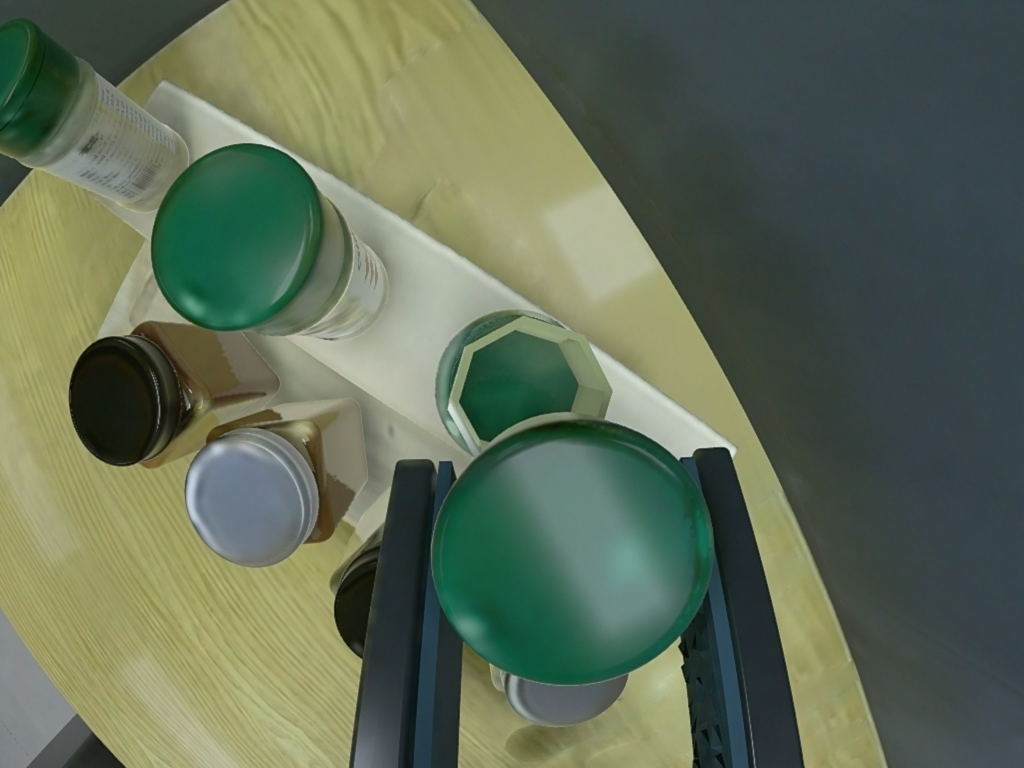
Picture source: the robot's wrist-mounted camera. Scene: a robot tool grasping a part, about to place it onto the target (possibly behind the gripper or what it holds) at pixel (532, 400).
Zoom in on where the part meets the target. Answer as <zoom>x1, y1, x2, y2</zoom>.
<zoom>310, 220, 810, 720</zoom>
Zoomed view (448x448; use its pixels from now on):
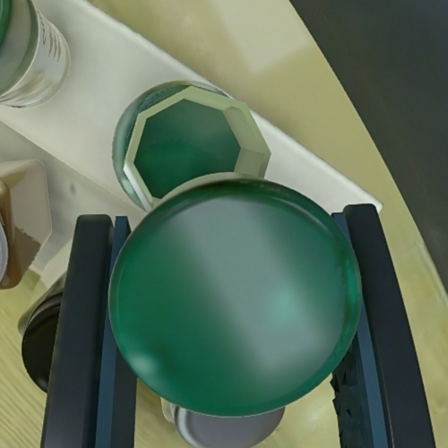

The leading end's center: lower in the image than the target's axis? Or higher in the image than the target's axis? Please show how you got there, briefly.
Leading end at [228, 267], target at [199, 161]
Gap along the axis ≈ 10.1 mm
Pushed straight on, it lands at [218, 252]
Its miss has a component of 91.4 px down in the image
Scale that way ≈ 5.02 px/mm
Offset = 91.4 / 5.02 = 18.2 mm
Answer: Lower

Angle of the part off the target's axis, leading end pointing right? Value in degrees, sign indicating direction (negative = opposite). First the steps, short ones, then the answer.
Leading end at [228, 267]
20 mm back along its center line: [236, 304]
If it were straight, that would be at [256, 311]
The difference has a component of 19.8 px left
At about 7.03 px/mm, that's 19.8 / 7.03 = 2.8 mm
Its tail end leans asin(2.8 / 20) = 8° that way, so its leading end points right
Answer: 8

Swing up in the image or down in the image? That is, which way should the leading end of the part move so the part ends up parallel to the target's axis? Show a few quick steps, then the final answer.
Leading end at [228, 267]
20 mm back along its center line: [236, 304]
If it were straight, that would be at [256, 311]
The difference has a component of 7.6 px up in the image
At about 6.54 px/mm, that's 7.6 / 6.54 = 1.2 mm
Its tail end leans asin(1.2 / 20) = 3° that way, so its leading end points down in the image
Answer: Up

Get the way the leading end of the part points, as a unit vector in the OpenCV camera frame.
[0.04, 0.00, 1.00]

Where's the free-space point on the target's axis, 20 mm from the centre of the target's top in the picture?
[217, 174]
